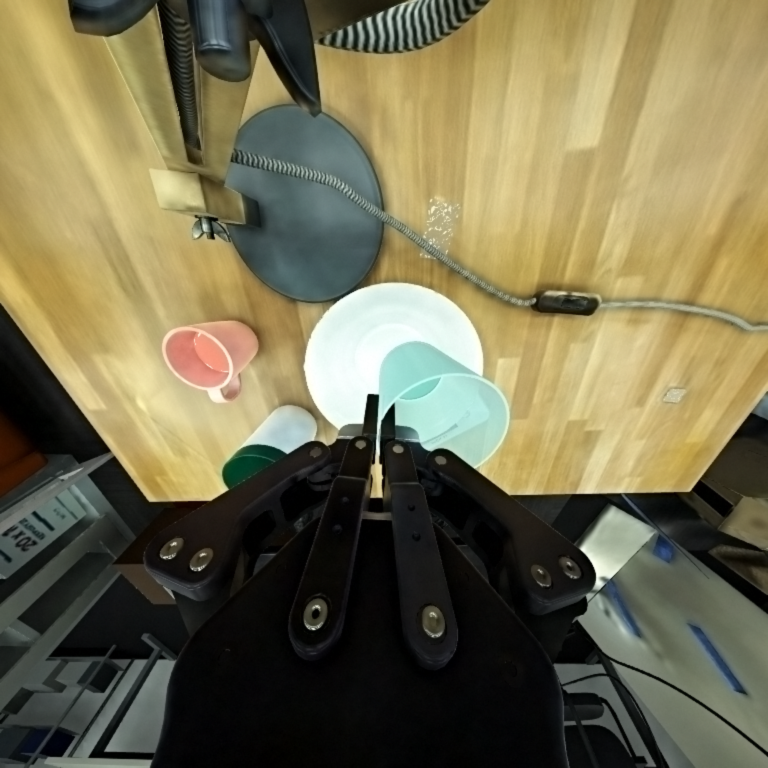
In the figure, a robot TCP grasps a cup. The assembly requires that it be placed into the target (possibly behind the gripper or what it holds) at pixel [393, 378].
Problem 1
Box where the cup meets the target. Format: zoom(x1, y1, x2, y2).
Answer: zoom(180, 210, 550, 580)
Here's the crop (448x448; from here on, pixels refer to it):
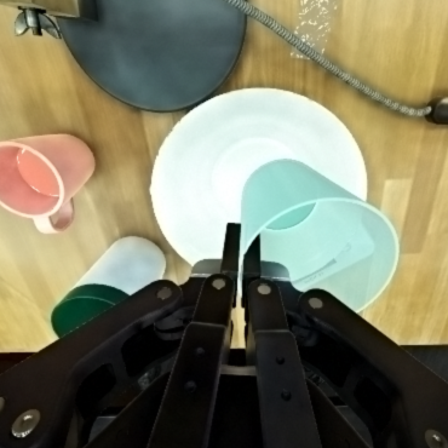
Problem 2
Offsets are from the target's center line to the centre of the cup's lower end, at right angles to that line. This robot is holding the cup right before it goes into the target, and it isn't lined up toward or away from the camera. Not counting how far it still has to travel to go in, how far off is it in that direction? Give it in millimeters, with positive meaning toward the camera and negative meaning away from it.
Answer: +5.8 mm
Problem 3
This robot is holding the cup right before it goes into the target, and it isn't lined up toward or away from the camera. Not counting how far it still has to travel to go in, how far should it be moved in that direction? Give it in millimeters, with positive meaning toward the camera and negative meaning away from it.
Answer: -5.8 mm
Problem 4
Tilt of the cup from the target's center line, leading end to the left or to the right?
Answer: Left
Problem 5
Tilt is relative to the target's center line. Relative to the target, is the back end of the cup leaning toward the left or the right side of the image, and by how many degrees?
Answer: Toward the right side, 7.6 degrees
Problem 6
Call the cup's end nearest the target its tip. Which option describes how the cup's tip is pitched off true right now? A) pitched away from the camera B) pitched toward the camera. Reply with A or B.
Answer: B
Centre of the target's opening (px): (258, 203)
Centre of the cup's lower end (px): (280, 196)
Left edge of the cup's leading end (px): (241, 203)
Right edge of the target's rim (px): (363, 191)
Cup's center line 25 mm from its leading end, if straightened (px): (284, 212)
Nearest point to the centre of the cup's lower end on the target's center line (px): (258, 206)
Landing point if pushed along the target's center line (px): (280, 194)
